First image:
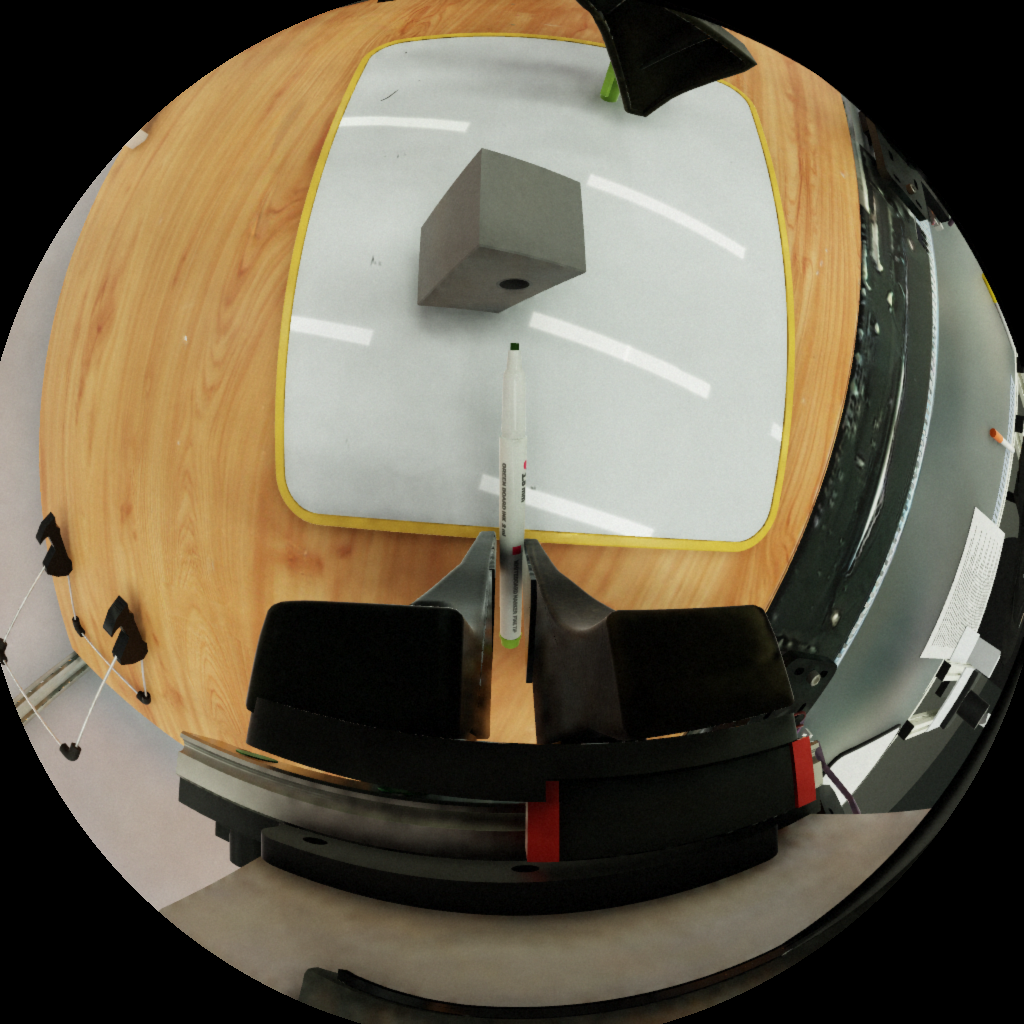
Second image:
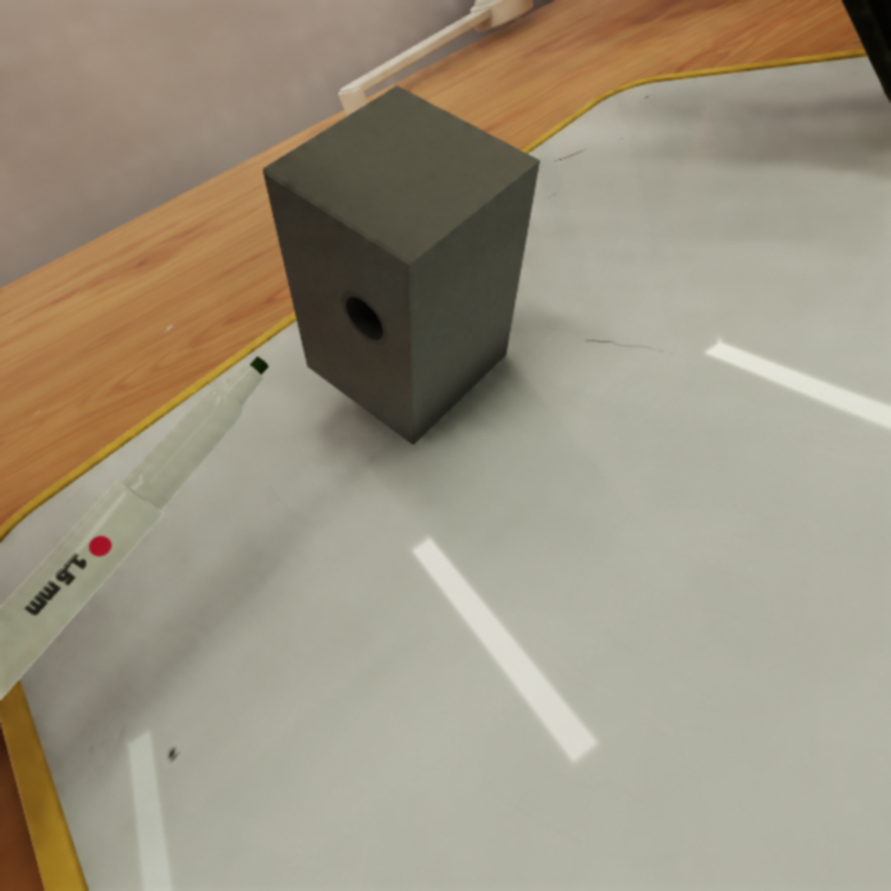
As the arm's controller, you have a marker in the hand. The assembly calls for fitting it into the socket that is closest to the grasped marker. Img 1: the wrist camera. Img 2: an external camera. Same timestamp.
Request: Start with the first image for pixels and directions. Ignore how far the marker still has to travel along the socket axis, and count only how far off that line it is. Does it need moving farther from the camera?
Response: Yes.
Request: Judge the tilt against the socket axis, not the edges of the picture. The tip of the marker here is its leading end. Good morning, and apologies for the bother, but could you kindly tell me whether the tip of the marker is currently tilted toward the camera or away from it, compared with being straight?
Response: Toward
